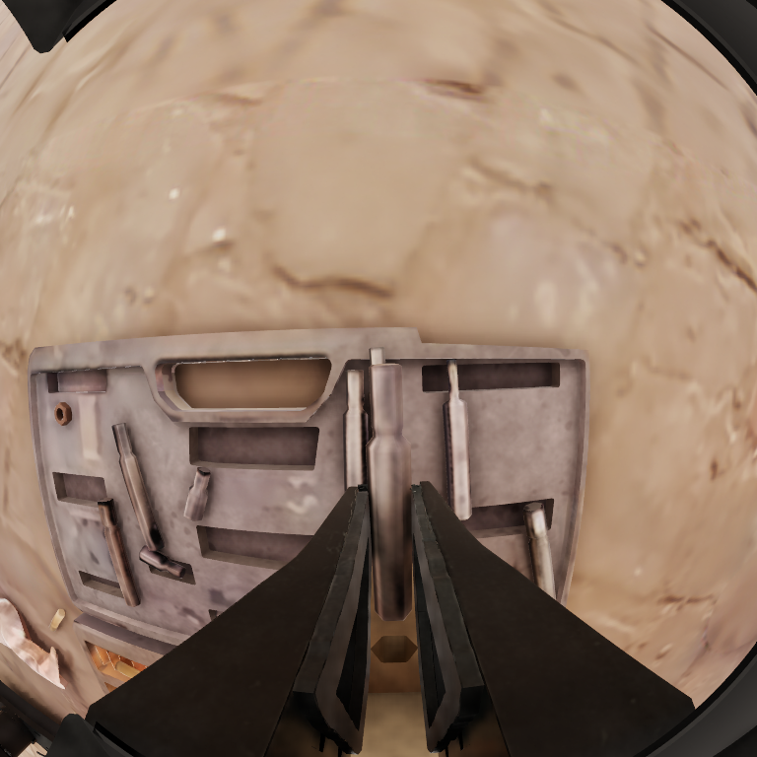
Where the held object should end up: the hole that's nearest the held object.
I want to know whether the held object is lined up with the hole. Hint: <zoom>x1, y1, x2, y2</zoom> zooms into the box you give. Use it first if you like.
<zoom>290, 470, 520, 700</zoom>
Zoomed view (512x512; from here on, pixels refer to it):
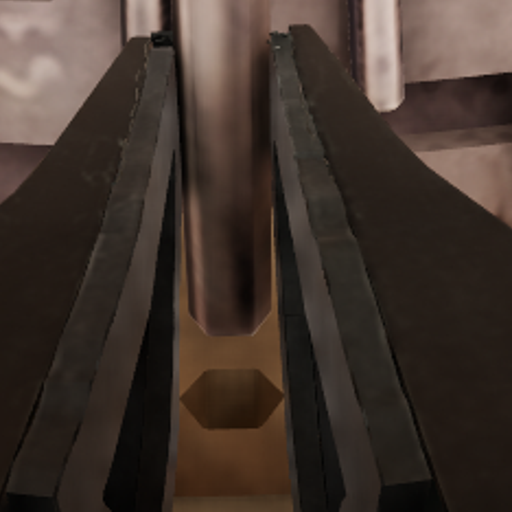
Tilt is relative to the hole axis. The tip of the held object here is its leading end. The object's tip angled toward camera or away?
away
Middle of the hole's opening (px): (232,397)
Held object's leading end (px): (230,316)
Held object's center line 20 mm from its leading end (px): (226,201)
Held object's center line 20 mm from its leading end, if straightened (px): (226,195)
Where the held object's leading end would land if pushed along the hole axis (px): (232,399)
